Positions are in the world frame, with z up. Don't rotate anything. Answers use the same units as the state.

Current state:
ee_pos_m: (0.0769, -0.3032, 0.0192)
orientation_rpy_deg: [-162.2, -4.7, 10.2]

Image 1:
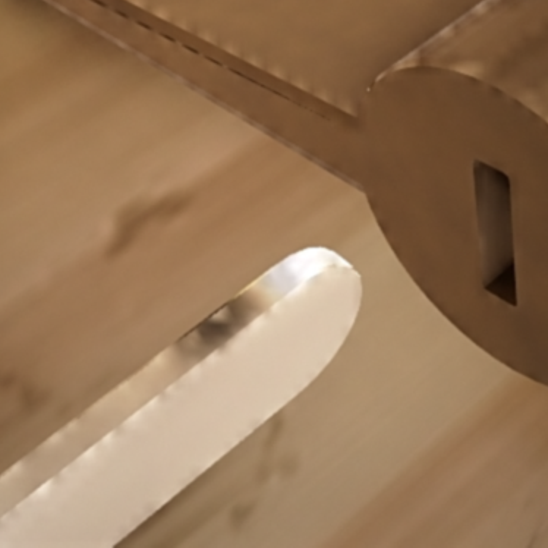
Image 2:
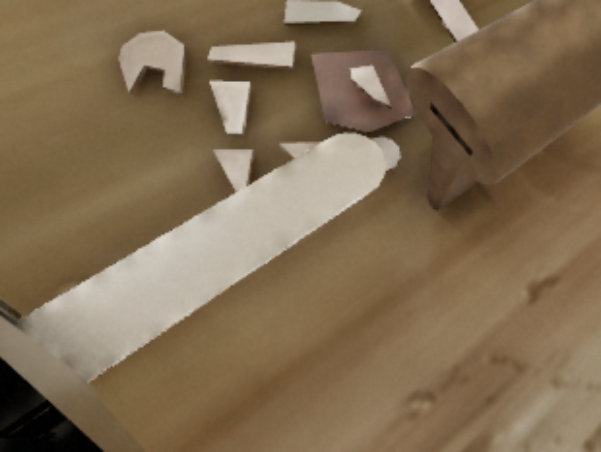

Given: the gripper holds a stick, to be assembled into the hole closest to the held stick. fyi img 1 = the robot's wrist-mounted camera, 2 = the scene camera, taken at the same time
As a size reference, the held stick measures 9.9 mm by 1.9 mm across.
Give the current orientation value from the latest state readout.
[-162.2, -4.7, 10.2]
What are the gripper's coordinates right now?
(0.0769, -0.3032, 0.0192)
